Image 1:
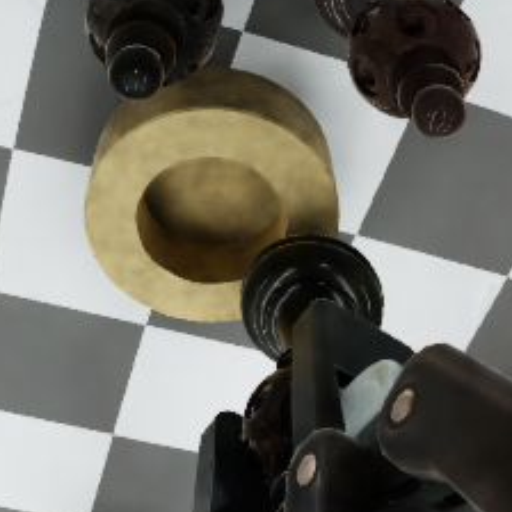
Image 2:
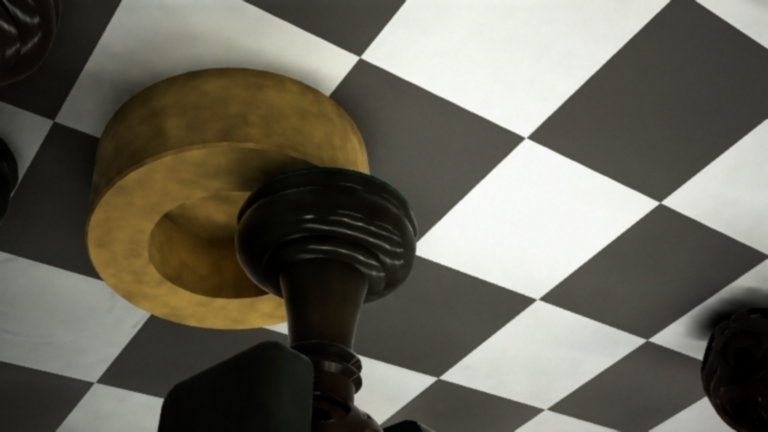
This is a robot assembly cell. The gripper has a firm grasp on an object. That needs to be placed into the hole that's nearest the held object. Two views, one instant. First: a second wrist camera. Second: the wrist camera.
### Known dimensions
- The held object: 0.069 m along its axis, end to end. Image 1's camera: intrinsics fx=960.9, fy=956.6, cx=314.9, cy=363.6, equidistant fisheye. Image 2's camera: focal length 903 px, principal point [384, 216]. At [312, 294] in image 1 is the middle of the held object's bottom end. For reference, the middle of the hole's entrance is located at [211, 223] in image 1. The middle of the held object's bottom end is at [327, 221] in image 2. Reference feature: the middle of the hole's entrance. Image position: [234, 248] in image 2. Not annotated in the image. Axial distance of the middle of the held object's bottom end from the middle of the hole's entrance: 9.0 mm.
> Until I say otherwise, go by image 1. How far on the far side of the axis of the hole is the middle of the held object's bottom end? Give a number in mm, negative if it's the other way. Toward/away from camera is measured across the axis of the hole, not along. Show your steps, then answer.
Image 1: leading end at [312, 294], hole at [211, 223]
Image 2: leading end at [327, 221], hole at [234, 248]
Let g be the gap along the axis, d the offset away from image 1's camera, and s the offset to the right in image 1
s ≈ 19.5 mm
In image 1 it looks 13.8 mm out along the axis: 0.54 g + 0.84 d - 0.08 s = 13.8
In image 2 it looks -4.4 mm out along the axis: 0.77 g + 0.08 d - 0.63 s = -4.4
Solving: g = 8.9 mm, d = 12.5 mm
Final answer: 12.5
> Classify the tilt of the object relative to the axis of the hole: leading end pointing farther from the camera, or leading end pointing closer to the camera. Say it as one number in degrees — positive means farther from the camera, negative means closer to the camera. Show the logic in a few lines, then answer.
If it were straight, the object would be seen about 37° from end-on
It's seen about 30° from end-on
Its rear end leans 37 - 30 = 7° closer to the camera, so its leading end points farther from the camera
Final answer: 7
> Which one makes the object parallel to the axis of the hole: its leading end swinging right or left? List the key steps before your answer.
Leading end at [312, 294]
10 mm back along its center line: [311, 320]
If it were straight, that would be at [316, 325]
The difference has a component of 4.7 px left
At about 5.2 px/mm, that's 4.7 / 5.2 = 0.9 mm
Its rear end leans asin(0.9 / 10) = 5° that way, so its leading end points right
Final answer: Left
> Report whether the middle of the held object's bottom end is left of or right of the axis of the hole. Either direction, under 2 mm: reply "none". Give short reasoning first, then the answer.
Leading end at [312, 294], hole at [211, 223]
Gap along the axis ≈ 9.0 mm
Pushed straight in, it lands at [309, 268]
Its miss has a component of 95.6 px right
Scale that way ≈ 4.91 px/mm
Offset = 95.6 / 4.91 = 19.5 mm
Final answer: Right
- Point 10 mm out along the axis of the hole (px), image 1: [210, 251]
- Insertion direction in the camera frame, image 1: [-0.08, -0.66, 0.75]
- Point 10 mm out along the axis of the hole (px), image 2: [234, 293]
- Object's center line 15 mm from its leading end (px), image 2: [320, 299]
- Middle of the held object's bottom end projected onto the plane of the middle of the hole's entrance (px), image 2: [324, 181]
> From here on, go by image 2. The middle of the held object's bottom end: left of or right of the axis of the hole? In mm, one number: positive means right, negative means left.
15.9
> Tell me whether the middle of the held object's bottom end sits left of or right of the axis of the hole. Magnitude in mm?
15.9 mm right
